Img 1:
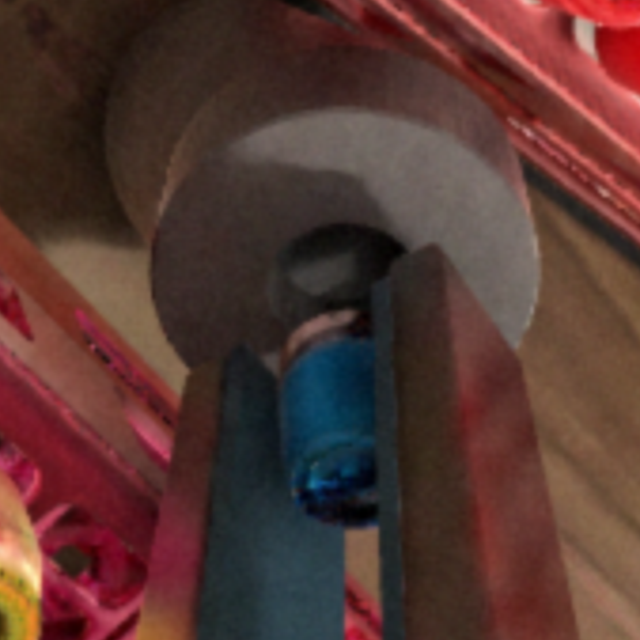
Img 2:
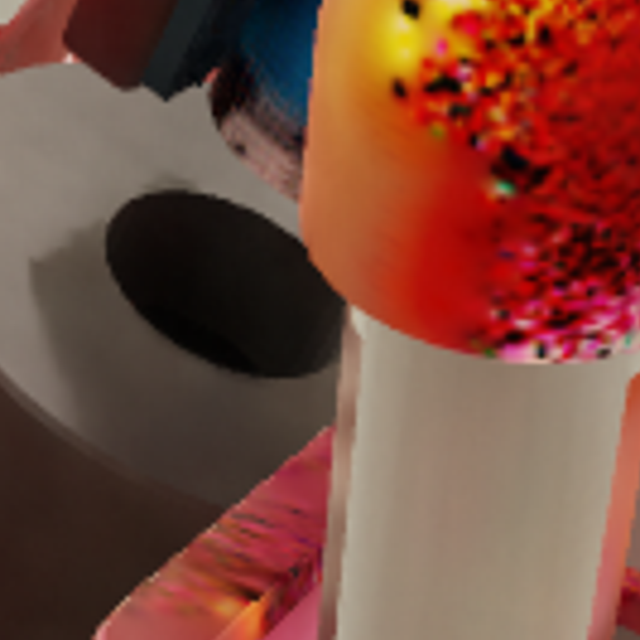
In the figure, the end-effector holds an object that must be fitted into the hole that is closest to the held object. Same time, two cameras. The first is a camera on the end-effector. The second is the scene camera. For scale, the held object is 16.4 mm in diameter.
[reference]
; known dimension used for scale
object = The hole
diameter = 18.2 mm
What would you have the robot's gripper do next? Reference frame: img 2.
Swing the object's rear end 3° towards the camera, pivoting on its leading end. Shift the object 0.8 mm left and 1.8 mm towards the camera. Then push it straight in.
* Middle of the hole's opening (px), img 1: (344, 290)
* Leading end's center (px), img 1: (351, 365)
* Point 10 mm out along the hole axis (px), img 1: (344, 340)
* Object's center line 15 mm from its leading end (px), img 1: (357, 460)
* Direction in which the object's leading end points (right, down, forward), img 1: [-0.03, -0.69, 0.72]
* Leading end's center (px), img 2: (318, 145)
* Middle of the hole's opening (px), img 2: (229, 282)
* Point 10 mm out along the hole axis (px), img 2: (287, 175)
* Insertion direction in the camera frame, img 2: [-0.45, 0.67, 0.60]
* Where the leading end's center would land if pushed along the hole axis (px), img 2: (247, 275)
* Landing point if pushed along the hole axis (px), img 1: (350, 302)
